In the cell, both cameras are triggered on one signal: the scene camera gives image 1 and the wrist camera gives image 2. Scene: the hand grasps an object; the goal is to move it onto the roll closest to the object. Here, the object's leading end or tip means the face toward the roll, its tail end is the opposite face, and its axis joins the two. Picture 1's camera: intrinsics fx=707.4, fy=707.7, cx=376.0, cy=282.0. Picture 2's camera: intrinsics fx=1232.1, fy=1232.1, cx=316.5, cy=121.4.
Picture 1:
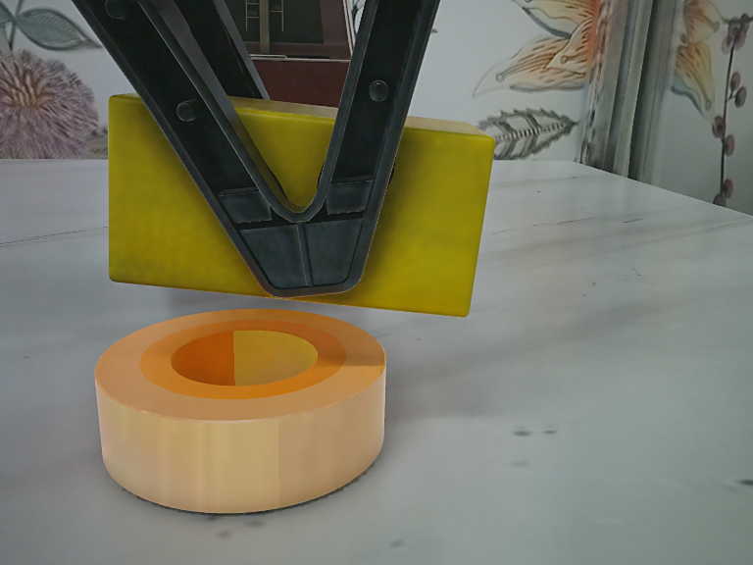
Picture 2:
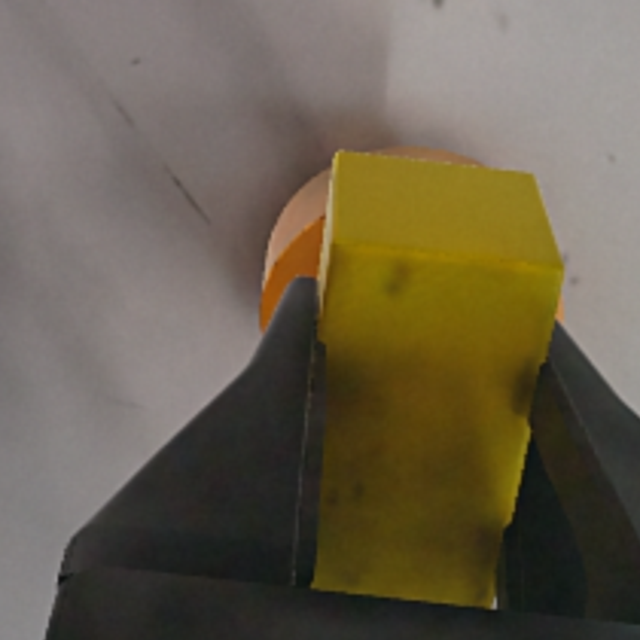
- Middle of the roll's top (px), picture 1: [245, 354]
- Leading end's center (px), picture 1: [299, 275]
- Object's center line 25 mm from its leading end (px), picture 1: [310, 134]
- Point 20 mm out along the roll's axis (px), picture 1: [242, 247]
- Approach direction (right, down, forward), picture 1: [-0.02, 0.96, 0.29]
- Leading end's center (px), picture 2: [408, 328]
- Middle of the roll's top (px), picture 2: [410, 323]
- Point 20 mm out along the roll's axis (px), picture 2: [414, 401]
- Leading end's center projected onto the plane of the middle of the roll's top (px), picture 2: [405, 275]
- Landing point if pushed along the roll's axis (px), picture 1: [299, 350]

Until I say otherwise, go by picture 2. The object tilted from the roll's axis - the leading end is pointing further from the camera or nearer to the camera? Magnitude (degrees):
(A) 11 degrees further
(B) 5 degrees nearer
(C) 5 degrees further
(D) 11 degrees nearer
C

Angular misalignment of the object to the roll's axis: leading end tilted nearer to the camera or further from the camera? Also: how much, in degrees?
Further, 5 degrees

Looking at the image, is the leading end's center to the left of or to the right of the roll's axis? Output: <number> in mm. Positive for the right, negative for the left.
-0.4

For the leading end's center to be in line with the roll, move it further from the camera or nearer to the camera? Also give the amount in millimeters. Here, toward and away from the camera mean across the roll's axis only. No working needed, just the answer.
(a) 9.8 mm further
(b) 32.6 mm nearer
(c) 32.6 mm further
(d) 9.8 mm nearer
a

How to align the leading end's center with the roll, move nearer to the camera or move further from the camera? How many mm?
Further, 9.8 mm

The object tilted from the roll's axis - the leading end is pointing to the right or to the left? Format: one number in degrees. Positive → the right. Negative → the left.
-1

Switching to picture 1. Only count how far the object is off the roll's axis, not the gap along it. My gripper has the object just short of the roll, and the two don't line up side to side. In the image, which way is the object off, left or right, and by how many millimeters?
Right, 9.8 mm

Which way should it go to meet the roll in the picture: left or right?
Left
